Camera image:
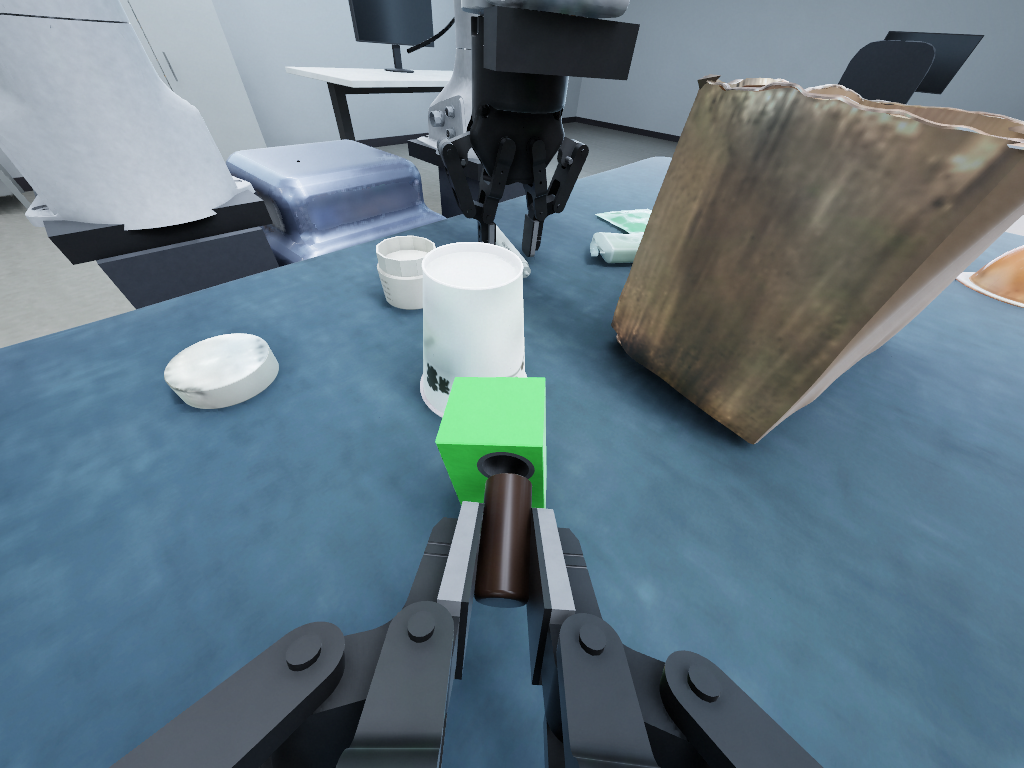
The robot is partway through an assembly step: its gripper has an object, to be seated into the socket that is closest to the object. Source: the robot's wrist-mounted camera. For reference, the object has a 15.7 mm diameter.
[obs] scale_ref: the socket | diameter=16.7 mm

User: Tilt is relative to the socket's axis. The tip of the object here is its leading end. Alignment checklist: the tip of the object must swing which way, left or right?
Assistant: right

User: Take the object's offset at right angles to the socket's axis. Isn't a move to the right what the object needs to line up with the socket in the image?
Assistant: No

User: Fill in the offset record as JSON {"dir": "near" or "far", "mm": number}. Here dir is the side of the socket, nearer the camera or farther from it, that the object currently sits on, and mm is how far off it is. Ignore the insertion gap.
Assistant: {"dir": "near", "mm": 2}
